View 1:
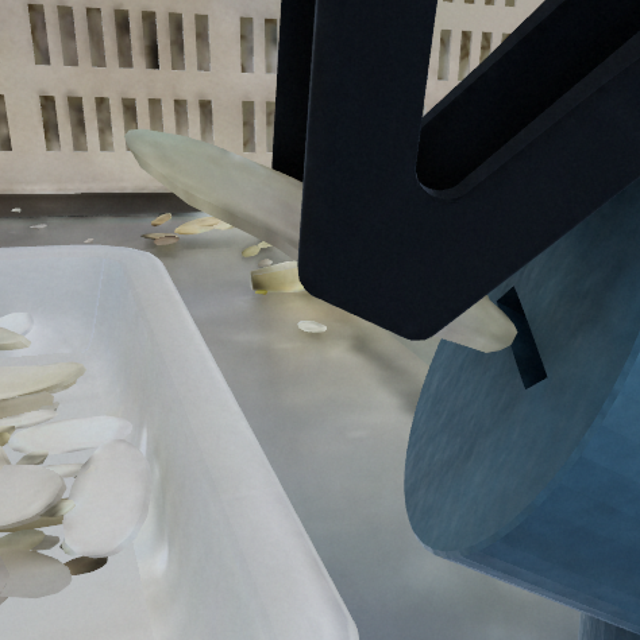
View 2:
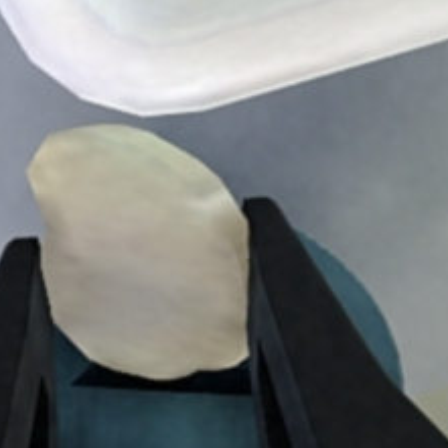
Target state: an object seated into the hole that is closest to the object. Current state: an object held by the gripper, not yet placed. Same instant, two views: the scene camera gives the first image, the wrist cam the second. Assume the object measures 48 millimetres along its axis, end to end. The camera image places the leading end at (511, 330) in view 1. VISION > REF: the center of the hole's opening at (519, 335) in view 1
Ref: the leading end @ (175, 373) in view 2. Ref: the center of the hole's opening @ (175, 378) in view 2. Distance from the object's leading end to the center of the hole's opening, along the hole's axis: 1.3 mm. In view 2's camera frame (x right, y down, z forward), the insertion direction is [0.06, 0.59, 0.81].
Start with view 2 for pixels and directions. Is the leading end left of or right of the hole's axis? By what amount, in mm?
0.0 mm
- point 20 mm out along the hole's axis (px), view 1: (379, 261)
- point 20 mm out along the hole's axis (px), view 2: (166, 293)
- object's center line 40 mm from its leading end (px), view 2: (115, 177)
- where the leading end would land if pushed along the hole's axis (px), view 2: (175, 378)
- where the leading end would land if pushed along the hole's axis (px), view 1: (519, 335)
